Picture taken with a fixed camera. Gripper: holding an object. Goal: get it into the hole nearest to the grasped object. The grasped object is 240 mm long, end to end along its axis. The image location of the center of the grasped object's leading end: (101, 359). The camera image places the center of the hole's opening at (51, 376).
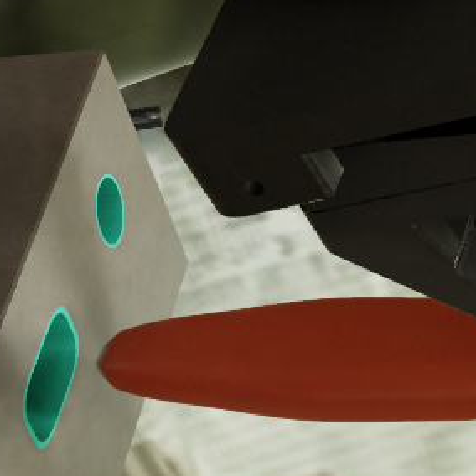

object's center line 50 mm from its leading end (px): (392, 358)
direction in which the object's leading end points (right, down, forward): [-0.96, -0.01, 0.29]
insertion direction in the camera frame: [-0.96, 0.03, 0.27]
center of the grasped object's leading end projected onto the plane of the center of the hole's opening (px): (57, 361)

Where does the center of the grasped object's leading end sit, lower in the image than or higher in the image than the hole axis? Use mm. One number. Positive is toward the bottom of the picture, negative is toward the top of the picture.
-2.5

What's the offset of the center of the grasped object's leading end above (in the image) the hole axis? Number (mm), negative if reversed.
2.5

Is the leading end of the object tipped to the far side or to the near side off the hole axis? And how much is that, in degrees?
far side, 1.2°

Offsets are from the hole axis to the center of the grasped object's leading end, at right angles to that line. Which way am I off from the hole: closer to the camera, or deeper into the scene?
Deeper into the scene.

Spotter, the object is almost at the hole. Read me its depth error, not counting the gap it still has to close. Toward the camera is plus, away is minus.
-2.5 mm

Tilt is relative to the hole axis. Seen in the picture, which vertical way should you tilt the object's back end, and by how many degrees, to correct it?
Up, 2.2°

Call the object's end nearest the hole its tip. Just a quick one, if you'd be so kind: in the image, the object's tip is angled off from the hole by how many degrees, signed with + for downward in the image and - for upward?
-2.2°
